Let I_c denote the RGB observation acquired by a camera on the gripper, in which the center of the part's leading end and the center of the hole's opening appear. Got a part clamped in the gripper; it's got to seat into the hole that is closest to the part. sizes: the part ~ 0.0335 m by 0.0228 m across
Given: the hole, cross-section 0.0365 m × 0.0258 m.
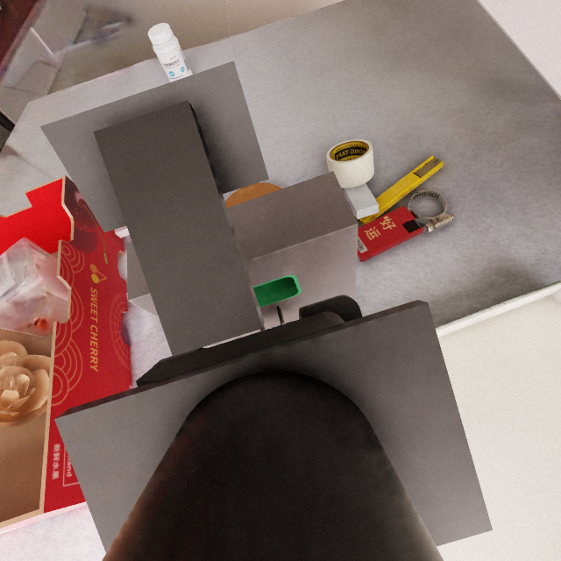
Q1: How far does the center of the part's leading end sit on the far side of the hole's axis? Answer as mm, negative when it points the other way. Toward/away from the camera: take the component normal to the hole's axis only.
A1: 21.5
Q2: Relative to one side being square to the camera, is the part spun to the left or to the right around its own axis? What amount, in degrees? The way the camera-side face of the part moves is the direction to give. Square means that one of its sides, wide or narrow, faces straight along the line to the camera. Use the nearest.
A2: Left, 12.3°
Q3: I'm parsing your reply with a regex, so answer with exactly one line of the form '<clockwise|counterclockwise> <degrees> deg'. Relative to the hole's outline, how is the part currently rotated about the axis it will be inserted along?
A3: counterclockwise 3.3 deg
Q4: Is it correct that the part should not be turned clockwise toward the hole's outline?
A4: No
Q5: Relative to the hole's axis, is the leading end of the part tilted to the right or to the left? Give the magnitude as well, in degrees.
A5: Right, 0.7°
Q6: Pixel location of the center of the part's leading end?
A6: (268, 310)
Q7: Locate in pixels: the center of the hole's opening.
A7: (265, 295)
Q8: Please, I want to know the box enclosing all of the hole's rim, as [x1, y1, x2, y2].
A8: [227, 275, 299, 312]
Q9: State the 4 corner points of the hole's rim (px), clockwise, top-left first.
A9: (227, 296), (292, 275), (299, 293), (242, 312)
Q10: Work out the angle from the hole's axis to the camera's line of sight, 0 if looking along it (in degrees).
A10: 64.1°
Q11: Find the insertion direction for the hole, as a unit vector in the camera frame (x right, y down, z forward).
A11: [-0.24, -0.85, 0.47]
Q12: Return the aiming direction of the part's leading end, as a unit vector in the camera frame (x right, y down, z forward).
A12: [-0.23, -0.85, 0.47]
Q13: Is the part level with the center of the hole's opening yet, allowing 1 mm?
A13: Yes
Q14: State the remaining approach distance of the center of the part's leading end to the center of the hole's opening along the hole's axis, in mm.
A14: 0.7 mm
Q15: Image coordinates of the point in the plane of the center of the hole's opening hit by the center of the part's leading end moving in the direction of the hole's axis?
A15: (268, 309)
